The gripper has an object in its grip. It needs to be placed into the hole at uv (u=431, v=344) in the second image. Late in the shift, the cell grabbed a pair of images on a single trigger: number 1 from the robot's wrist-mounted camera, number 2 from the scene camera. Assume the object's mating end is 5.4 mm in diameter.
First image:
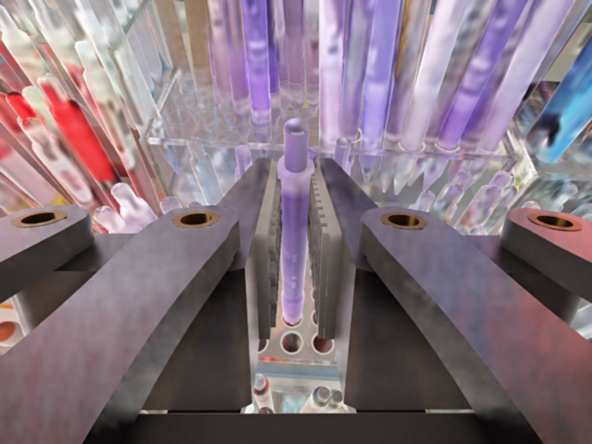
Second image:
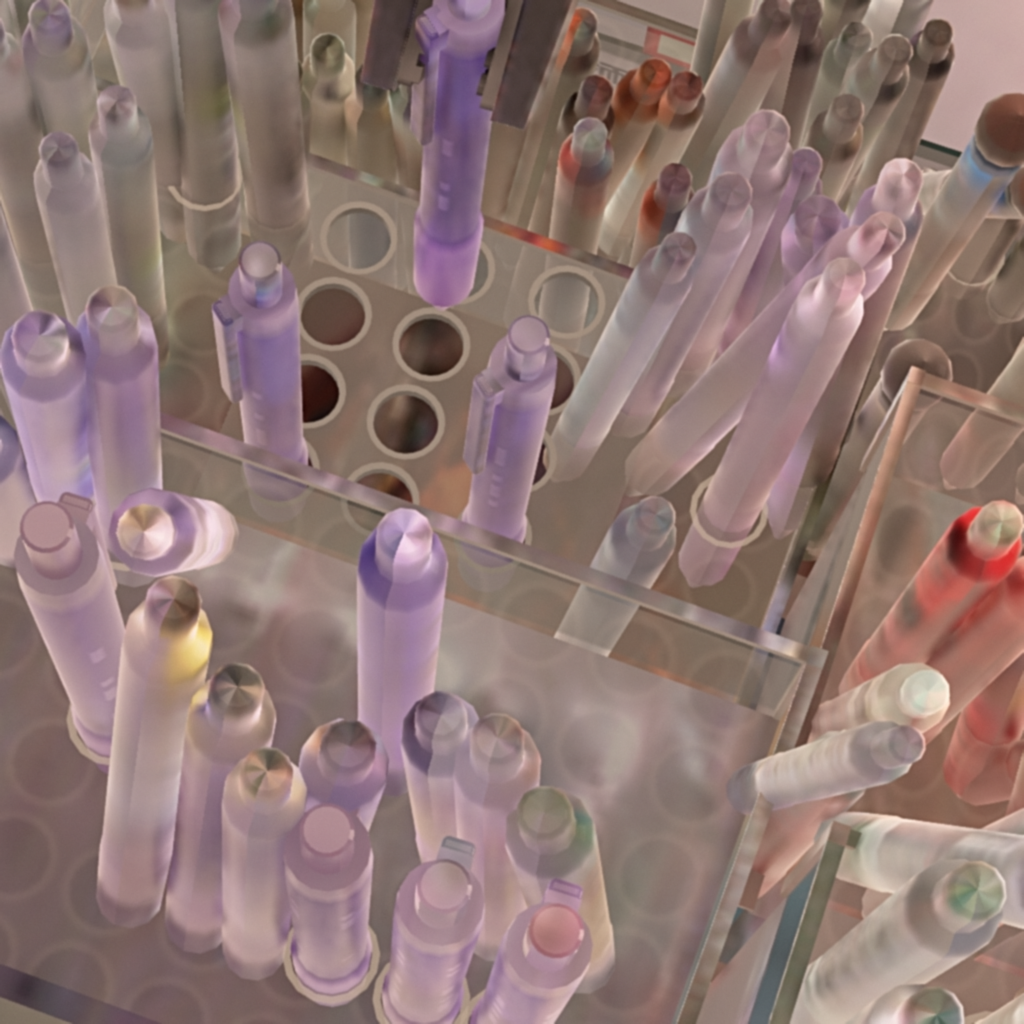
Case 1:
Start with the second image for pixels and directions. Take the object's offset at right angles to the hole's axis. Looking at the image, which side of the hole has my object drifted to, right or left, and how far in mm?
Right, 1.2 mm
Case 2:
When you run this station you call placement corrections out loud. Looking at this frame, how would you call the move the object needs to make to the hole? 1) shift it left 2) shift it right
1
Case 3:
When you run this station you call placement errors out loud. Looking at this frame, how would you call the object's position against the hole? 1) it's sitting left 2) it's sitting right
2
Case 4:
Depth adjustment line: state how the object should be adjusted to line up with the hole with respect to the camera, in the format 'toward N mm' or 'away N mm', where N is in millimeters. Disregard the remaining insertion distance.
toward 5.3 mm
